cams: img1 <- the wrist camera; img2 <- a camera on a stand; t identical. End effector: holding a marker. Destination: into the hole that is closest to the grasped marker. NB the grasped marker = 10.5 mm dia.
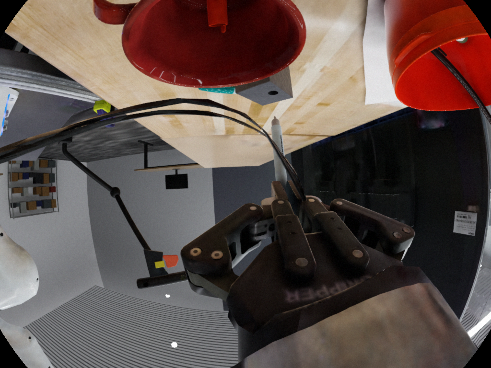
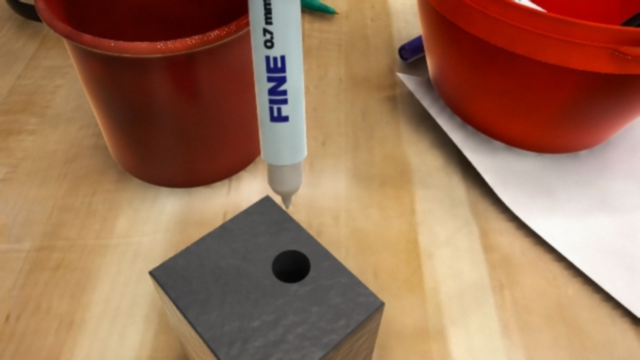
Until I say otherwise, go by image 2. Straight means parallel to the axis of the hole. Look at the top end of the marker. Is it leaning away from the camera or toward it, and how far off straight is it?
Away from the camera, 19 degrees
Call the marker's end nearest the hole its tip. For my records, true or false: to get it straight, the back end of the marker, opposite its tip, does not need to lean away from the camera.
True
